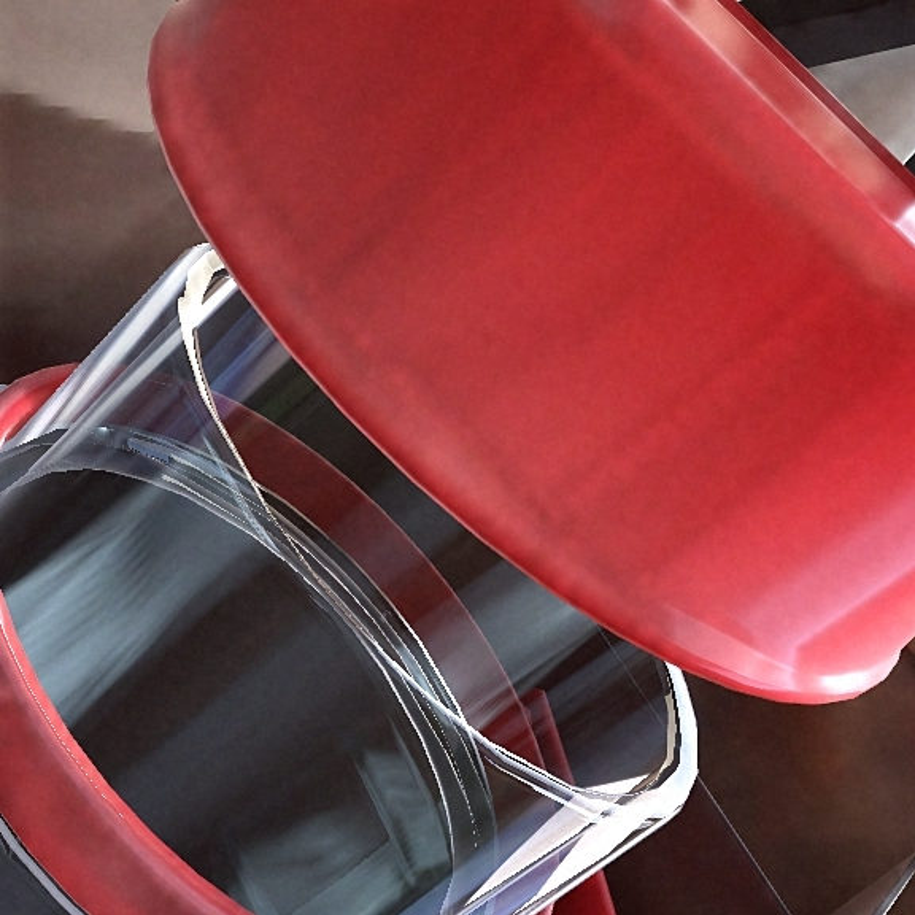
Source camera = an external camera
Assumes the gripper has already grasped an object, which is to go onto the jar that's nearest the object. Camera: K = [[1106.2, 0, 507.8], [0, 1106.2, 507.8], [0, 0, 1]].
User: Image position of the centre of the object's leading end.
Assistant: (566, 323)

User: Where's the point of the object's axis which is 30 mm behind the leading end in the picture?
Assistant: (744, 128)

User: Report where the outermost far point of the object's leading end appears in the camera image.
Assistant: (648, 257)

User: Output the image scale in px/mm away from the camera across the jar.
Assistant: 2.4

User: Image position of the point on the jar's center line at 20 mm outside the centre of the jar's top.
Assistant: (576, 409)

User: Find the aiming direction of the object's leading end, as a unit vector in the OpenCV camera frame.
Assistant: [-0.62, 0.63, 0.46]

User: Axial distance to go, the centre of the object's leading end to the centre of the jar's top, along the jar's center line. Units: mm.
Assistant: 28.2 mm

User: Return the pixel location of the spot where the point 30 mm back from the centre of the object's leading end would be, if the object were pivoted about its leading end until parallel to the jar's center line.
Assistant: (762, 146)

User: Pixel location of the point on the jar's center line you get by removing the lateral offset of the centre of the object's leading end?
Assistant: (622, 369)

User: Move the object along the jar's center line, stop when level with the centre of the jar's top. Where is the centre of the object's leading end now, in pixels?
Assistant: (406, 469)

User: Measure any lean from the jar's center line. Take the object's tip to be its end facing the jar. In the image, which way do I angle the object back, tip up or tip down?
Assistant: Tip up

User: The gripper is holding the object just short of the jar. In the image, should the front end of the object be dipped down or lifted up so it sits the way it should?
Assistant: up

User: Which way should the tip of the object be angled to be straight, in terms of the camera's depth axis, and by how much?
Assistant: Toward the camera, 9°

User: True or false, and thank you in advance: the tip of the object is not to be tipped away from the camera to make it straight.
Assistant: True

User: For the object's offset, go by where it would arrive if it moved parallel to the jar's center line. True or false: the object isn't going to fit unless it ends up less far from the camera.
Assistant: False

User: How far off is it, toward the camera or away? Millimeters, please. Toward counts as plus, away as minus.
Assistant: +9.7 mm
